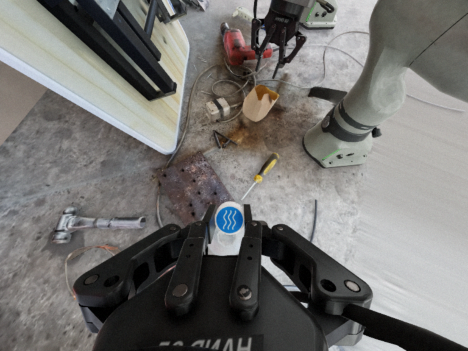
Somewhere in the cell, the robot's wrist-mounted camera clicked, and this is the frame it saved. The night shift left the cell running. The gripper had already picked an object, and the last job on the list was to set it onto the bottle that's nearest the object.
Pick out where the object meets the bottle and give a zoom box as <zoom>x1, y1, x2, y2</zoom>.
<zoom>190, 190, 290, 290</zoom>
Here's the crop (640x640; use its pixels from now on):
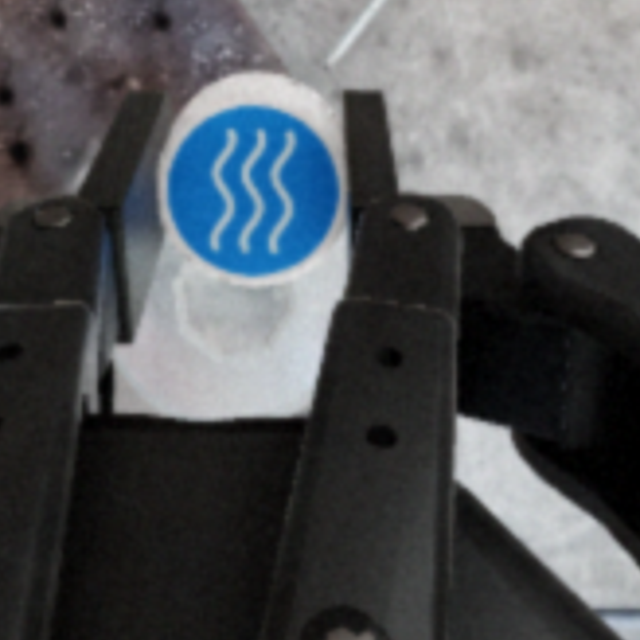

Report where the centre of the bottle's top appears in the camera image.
[234, 295]

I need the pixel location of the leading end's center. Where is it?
[257, 165]

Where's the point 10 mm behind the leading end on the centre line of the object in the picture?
[253, 183]

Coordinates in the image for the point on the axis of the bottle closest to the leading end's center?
[236, 314]

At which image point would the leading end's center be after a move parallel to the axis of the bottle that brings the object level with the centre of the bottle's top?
[251, 180]

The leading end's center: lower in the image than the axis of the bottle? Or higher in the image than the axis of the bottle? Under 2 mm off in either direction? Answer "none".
Higher

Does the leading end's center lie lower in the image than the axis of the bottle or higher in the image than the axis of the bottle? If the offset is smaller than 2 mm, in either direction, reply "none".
Higher

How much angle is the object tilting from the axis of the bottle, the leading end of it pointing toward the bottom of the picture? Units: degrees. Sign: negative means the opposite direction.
-19

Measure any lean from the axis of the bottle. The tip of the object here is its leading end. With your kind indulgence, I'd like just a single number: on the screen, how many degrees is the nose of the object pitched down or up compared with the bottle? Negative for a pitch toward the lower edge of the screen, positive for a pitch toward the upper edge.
+19°
